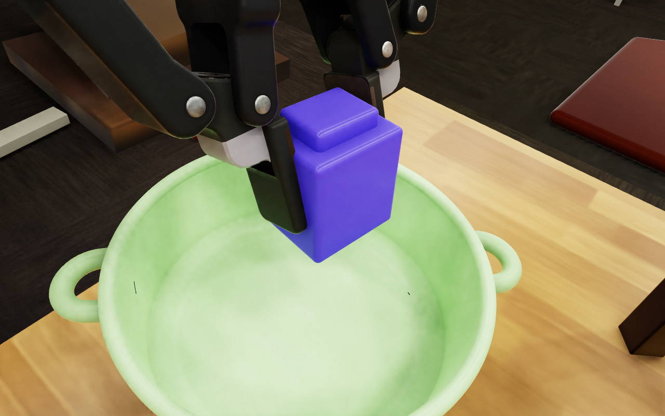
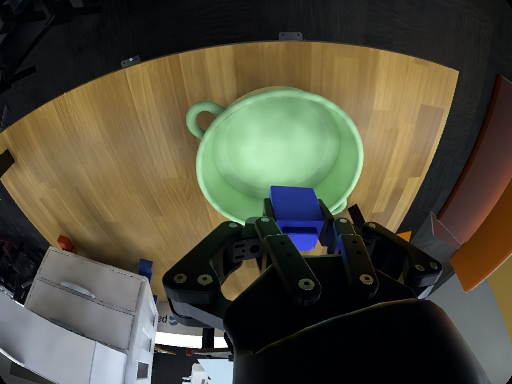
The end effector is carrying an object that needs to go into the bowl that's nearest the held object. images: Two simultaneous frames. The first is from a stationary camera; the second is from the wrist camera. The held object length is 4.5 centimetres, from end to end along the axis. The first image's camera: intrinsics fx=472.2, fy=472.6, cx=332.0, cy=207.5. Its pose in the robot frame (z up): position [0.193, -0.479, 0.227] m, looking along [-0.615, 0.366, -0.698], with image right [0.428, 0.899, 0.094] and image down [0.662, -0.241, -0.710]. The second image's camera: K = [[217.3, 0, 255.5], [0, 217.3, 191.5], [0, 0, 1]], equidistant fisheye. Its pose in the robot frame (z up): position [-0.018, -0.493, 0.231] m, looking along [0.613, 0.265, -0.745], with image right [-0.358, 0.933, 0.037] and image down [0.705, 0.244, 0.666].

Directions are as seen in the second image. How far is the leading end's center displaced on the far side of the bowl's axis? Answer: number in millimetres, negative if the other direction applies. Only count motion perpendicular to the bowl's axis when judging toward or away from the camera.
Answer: 7.5
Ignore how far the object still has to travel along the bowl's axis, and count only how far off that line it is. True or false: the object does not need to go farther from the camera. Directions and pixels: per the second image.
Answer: True
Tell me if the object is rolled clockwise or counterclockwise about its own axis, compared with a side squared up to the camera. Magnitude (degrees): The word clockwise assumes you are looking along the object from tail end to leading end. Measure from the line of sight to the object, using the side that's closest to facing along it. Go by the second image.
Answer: 21° clockwise
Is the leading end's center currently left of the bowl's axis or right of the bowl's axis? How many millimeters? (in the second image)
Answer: 0.5 mm right
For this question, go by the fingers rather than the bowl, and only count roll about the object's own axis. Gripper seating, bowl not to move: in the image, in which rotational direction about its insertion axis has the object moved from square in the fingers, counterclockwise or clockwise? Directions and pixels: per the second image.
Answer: Clockwise
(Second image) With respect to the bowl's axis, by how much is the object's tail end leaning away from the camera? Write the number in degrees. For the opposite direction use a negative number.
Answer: -5
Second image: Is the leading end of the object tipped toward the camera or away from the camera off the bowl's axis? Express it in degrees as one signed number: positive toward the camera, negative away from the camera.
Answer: -5
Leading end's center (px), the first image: [326, 218]
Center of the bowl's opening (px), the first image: [305, 252]
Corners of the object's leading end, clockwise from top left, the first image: [261, 216], [334, 178], [392, 219], [317, 267]
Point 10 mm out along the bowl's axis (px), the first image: [306, 236]
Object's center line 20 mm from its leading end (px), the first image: [327, 174]
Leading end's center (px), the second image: [288, 201]
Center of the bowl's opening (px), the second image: [283, 176]
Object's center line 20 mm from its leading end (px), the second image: [292, 217]
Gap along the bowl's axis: 24.2 mm
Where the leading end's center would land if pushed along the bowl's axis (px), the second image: [284, 182]
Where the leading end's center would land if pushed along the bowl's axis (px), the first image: [321, 260]
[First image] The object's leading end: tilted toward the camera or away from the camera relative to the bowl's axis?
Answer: Toward
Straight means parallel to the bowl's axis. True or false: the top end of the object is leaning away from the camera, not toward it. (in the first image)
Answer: True
